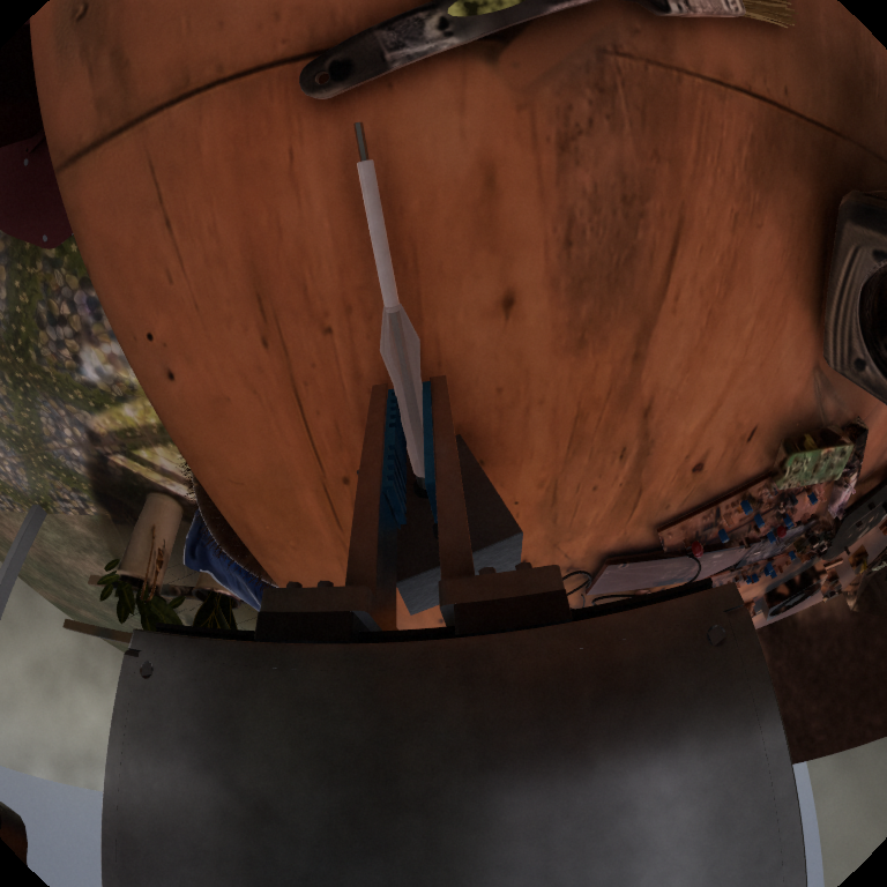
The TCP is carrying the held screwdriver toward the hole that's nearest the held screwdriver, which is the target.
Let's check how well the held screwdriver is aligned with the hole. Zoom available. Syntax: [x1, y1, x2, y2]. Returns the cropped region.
[390, 410, 510, 530]
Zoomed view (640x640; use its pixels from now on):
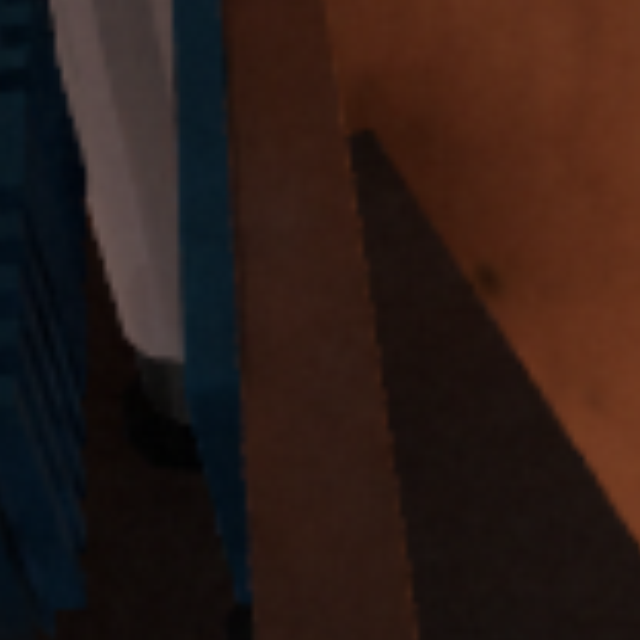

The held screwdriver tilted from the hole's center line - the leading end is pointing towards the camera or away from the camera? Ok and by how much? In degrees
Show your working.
Leading end at (202, 386)
30 mm back along its center line: (137, 78)
If it were straight, that would be at (144, 106)
The difference has a component of 30.4 px away from the camera
At about 9.51 px/mm, that's 30.4 / 9.51 = 3.2 mm
Its tail end leans asin(3.2 / 30) = 6° that way, so its leading end points towards the camera
Answer: towards, 6°

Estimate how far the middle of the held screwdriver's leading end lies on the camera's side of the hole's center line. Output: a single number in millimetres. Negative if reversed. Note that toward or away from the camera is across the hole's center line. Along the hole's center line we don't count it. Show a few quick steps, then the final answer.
Leading end at (202, 386), hole at (199, 406)
Gap along the axis ≈ 2.8 mm
Pushed straight in, it lands at (207, 409)
Its miss has a component of 4.5 px towards the camera
Scale that way ≈ 9.59 px/mm
Offset = 4.5 / 9.59 = 0.5 mm
Answer: 0.5

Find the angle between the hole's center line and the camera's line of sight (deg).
40°

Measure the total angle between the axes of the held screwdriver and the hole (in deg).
6°
